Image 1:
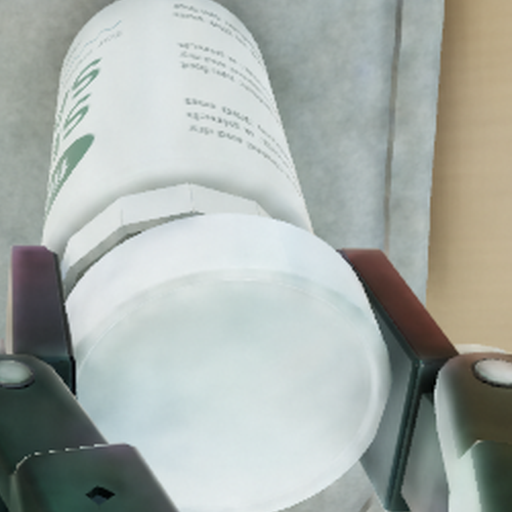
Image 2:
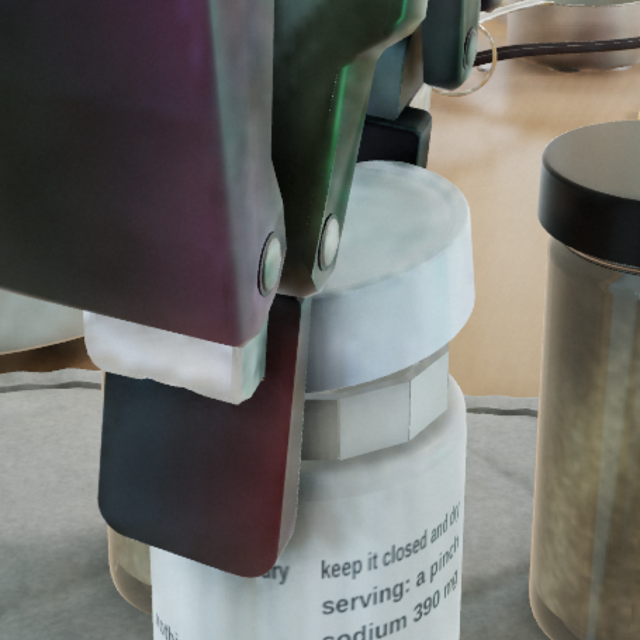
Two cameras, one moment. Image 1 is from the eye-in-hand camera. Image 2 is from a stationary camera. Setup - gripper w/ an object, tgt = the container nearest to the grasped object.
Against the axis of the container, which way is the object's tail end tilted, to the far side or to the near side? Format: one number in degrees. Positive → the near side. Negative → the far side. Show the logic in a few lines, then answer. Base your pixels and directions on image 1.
Leading end at (211, 347)
10 mm back along its center line: (222, 396)
If it were straight, that would be at (217, 391)
The difference has a component of 5.5 px to the far side
At about 6.52 px/mm, that's 5.5 / 6.52 = 0.8 mm
Its tail end leans asin(0.8 / 10) = 5° that way, so its leading end points to the near side
Answer: -5
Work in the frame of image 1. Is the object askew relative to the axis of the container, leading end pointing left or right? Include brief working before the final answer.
Leading end at (211, 347)
10 mm back along its center line: (222, 396)
If it were straight, that would be at (217, 391)
The difference has a component of 4.5 px right
At about 8.1 px/mm, that's 4.5 / 8.1 = 0.6 mm
Its tail end leans asin(0.6 / 10) = 3° that way, so its leading end points left
Answer: left
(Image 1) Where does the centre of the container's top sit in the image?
(182, 330)
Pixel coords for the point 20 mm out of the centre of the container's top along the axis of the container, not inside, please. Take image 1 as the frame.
(191, 420)
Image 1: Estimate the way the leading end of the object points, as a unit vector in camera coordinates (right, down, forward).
[-0.05, -0.58, 0.81]
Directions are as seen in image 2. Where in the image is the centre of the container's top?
(308, 331)
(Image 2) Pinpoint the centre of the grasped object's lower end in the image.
(304, 308)
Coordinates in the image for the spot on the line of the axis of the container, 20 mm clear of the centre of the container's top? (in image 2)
(308, 181)
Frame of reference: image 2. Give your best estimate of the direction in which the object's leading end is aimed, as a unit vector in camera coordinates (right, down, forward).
[0.04, 0.92, 0.39]
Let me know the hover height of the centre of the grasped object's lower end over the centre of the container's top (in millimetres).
4.9
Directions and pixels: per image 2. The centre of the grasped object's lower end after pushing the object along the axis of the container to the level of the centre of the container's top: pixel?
(304, 344)
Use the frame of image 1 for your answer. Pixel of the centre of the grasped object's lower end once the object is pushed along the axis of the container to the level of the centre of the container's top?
(208, 327)
